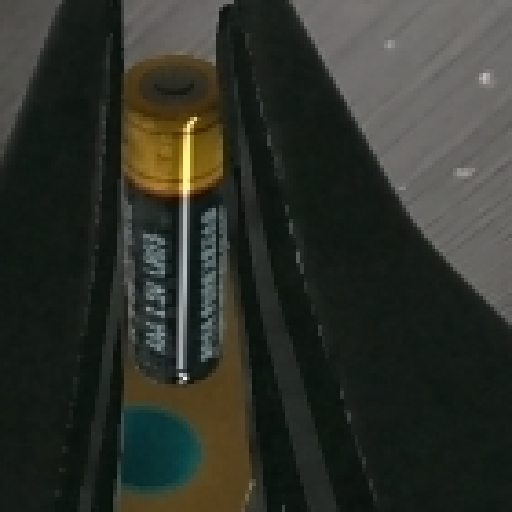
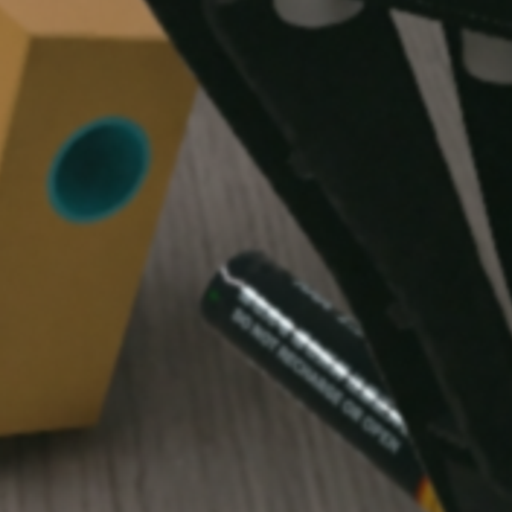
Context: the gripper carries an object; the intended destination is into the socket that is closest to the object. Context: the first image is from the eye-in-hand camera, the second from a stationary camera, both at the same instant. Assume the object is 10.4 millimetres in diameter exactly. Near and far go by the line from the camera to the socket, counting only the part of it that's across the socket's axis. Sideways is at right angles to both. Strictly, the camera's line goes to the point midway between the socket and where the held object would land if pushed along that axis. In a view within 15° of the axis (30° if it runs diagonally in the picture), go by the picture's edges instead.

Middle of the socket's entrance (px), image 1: (146, 448)
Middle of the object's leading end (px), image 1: (177, 355)
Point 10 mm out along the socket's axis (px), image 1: (159, 418)
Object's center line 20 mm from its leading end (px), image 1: (176, 247)
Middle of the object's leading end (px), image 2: (230, 284)
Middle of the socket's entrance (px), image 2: (99, 170)
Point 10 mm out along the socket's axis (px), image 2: (142, 210)
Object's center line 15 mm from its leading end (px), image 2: (326, 363)
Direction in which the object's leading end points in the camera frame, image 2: [-0.62, -0.58, 0.52]
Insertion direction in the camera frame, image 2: [-0.48, -0.55, 0.68]
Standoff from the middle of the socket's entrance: 0.0275 m
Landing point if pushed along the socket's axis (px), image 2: (105, 168)
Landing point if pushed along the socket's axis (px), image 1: (139, 449)
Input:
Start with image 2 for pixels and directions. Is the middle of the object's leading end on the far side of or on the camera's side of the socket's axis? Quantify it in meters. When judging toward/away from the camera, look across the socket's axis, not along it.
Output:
0.0004 m to the far side
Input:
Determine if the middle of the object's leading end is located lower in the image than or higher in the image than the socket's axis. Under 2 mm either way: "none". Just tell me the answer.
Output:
none
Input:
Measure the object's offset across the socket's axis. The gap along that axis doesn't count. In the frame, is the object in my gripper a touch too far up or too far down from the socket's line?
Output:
up
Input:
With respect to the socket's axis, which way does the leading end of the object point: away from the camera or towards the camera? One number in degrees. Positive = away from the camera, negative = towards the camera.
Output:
-12
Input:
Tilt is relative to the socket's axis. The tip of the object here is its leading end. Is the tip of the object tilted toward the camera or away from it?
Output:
toward
